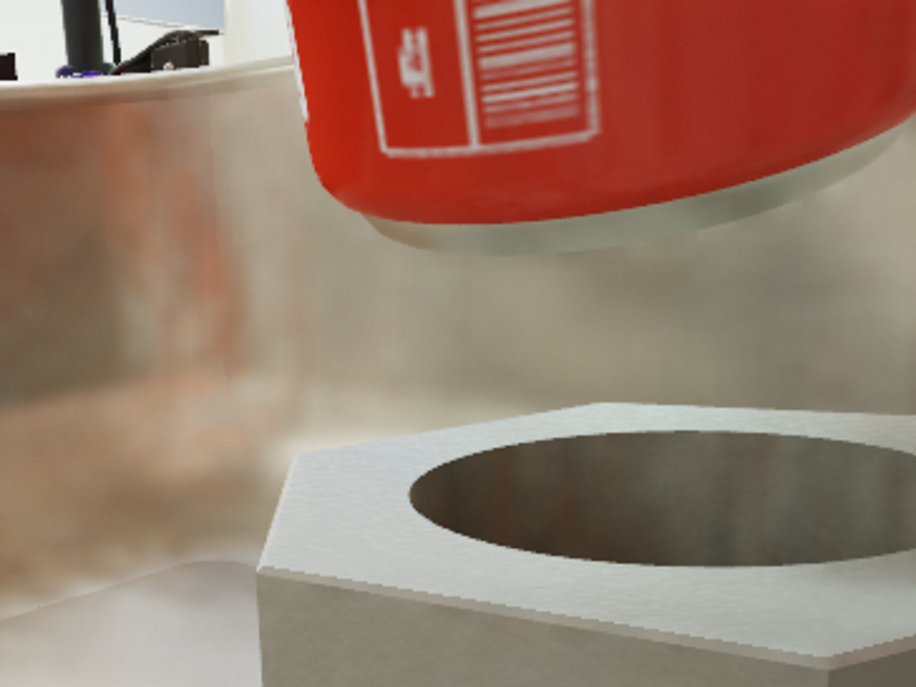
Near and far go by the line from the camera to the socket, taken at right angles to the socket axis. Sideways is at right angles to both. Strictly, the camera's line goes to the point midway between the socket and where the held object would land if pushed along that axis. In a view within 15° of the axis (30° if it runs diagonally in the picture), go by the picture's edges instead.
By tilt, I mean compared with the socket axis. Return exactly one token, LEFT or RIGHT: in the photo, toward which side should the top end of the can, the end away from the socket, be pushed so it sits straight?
RIGHT
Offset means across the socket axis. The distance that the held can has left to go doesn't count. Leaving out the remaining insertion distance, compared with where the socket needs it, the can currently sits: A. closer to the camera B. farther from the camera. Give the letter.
A
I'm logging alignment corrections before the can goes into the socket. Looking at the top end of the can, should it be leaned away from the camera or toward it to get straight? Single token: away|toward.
away
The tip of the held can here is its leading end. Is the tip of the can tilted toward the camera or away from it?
away
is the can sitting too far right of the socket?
no
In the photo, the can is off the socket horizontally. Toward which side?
The left side
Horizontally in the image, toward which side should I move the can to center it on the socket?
The right.
